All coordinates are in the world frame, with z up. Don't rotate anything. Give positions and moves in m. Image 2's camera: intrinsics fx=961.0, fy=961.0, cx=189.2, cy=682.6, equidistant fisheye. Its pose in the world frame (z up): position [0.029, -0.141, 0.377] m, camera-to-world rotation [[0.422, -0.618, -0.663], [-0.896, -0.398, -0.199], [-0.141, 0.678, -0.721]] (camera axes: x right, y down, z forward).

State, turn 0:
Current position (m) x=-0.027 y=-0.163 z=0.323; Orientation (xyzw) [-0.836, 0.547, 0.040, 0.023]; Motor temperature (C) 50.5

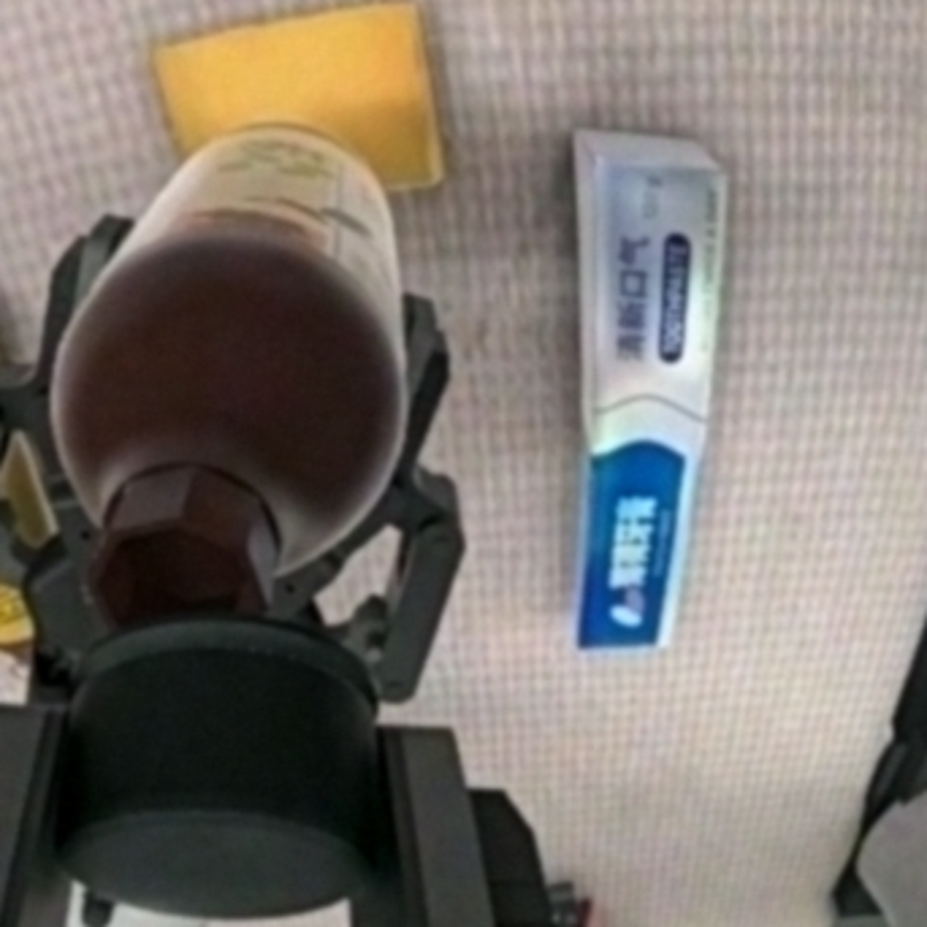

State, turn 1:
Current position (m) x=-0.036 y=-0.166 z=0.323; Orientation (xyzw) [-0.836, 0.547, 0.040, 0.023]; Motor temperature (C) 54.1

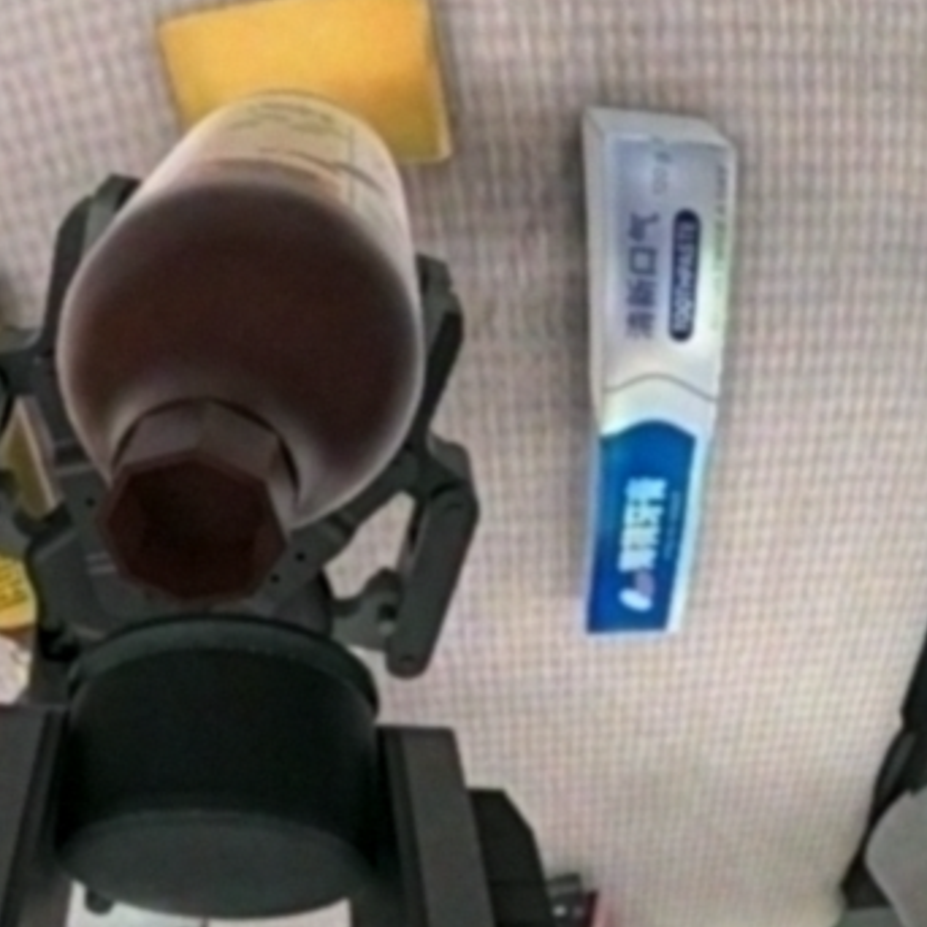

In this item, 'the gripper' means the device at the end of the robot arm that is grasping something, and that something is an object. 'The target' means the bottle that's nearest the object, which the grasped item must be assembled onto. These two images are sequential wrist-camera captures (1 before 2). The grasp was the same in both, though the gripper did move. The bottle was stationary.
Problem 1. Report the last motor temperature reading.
54.1 C

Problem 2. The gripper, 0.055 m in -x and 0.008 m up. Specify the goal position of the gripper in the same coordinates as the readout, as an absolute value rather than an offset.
x=-0.091 y=-0.166 z=0.331

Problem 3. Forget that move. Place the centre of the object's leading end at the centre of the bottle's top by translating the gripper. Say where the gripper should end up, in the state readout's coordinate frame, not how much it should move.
x=-0.041 y=-0.160 z=0.293

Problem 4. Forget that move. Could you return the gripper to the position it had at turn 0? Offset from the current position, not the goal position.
x=0.009 y=0.003 z=0.000
